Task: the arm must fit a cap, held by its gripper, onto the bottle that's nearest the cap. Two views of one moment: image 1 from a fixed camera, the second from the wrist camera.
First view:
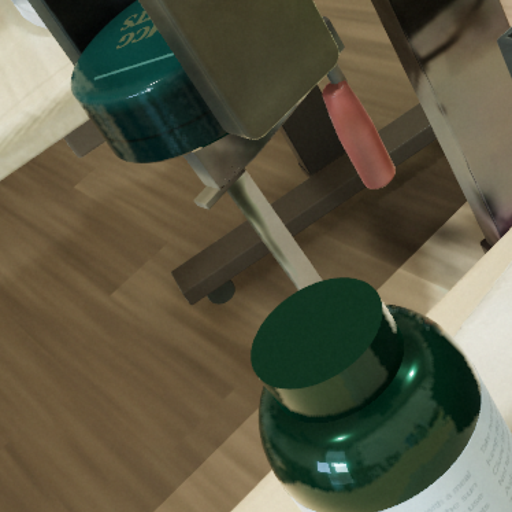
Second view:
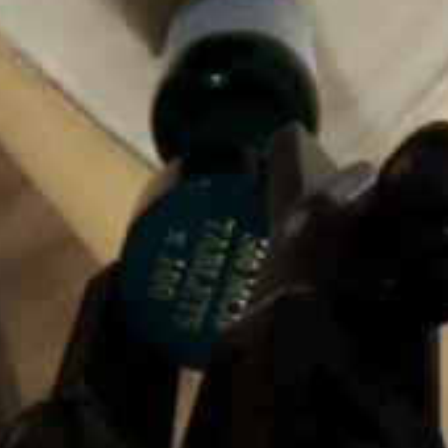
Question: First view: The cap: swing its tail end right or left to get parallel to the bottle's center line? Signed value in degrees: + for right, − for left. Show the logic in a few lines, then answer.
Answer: Leading end at [208, 88]
10 mm back along its center line: [179, 41]
If it were straight, that would be at [179, 42]
The difference has a component of 0.3 px left
At about 5.95 px/mm, that's 0.3 / 5.95 = 0.1 mm
Its tail end leans asin(0.1 / 10) = 1° that way, so its leading end points right
So: 1

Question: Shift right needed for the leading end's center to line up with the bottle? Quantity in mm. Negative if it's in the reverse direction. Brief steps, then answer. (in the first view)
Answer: Leading end at [208, 88], bottle at [315, 331]
Gap along the axis ≈ 59.9 mm
Pushed straight on, it lands at [351, 316]
Its miss has a component of 38.3 px right
Scale that way ≈ 4.84 px/mm
Offset = 38.3 / 4.84 = 7.9 mm
So: -7.9

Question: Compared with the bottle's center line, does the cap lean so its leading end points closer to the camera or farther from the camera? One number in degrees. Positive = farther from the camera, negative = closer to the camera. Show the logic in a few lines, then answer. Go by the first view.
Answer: If it were straight, the cap would be seen about 65° from end-on
It's seen about 67° from end-on
Its tail end leans 67 - 65 = 2° farther from the camera, so its leading end points closer to the camera
So: -2
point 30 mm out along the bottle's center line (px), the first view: [247, 228]
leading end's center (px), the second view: [230, 240]
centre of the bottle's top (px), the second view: [235, 154]
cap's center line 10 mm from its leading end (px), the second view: [228, 268]
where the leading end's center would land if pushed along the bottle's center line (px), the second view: [235, 123]

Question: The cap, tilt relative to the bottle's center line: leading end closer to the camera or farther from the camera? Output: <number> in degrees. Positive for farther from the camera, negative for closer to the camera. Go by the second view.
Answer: -1
